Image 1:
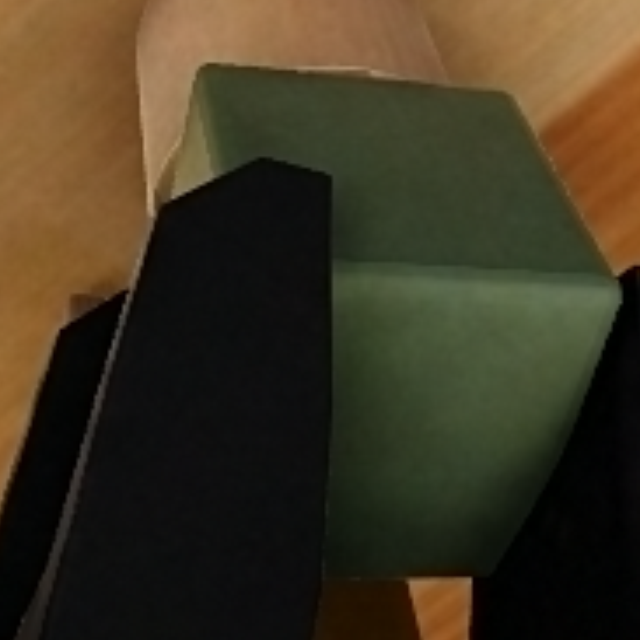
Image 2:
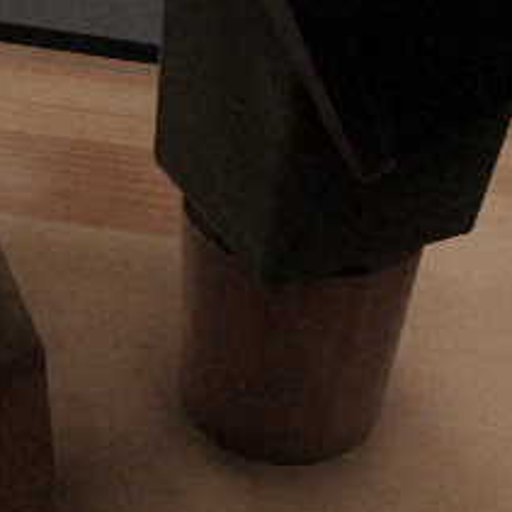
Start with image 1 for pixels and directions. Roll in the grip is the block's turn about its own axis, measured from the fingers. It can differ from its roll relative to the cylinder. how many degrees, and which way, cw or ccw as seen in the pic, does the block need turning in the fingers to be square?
11° cw
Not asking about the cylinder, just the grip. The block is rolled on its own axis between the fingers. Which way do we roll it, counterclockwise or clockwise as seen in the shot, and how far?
Clockwise, 11°
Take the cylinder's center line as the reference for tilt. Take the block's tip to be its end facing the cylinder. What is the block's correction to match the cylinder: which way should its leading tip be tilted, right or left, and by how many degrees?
Right, 2 degrees
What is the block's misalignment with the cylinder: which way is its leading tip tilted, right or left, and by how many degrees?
Left, 2 degrees
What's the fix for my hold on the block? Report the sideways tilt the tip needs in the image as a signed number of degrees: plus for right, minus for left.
2°
